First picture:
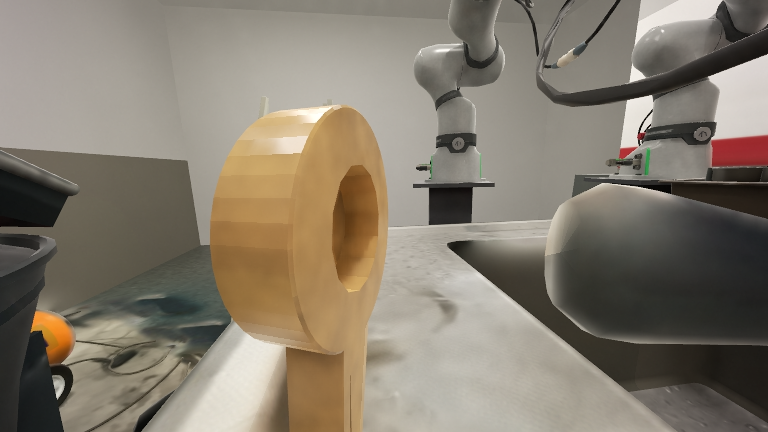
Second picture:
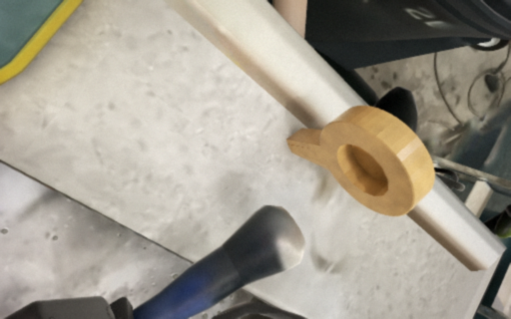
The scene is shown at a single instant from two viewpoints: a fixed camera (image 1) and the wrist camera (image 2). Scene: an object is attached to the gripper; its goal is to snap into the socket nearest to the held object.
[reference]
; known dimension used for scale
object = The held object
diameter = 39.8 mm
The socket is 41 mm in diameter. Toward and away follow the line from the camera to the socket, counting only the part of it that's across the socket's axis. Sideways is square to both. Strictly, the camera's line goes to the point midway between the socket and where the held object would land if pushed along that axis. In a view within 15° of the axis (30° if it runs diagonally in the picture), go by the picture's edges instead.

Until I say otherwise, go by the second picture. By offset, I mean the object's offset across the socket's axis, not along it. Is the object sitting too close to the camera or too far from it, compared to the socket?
Too far
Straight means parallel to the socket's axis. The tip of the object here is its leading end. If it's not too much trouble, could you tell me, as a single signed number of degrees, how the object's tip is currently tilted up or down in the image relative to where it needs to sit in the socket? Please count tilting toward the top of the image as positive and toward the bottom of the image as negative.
-7.0°
